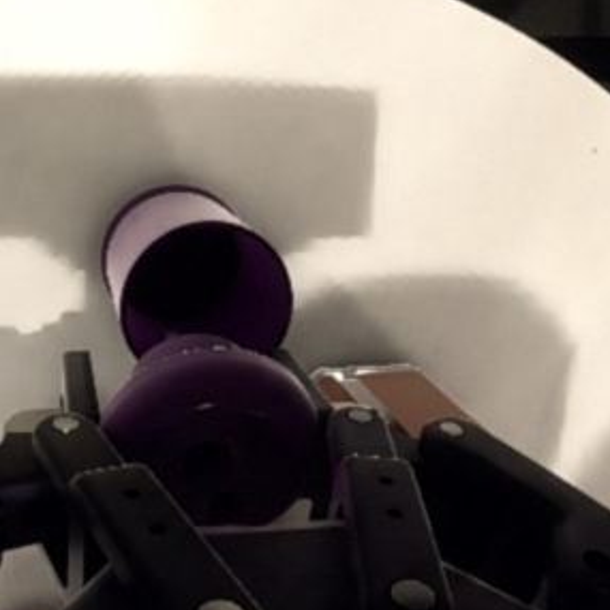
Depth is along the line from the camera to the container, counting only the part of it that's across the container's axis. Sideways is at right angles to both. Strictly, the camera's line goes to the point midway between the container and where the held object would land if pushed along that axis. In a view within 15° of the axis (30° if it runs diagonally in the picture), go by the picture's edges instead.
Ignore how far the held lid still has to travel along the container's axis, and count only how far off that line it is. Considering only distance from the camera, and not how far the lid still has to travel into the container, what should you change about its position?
Move it closer to the camera
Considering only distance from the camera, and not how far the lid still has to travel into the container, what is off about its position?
It is too far from the camera
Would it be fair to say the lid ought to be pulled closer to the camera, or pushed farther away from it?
pulled
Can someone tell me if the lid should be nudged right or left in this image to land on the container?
It should be nudged right.
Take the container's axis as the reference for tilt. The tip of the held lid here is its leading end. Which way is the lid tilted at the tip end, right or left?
Right
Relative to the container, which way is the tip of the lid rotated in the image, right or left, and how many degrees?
Right, 5.9 degrees
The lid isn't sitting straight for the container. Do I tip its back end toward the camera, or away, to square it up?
Toward
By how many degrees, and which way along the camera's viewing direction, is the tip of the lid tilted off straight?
11.2° toward the camera
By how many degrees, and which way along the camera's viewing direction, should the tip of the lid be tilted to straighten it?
11.2° away from the camera
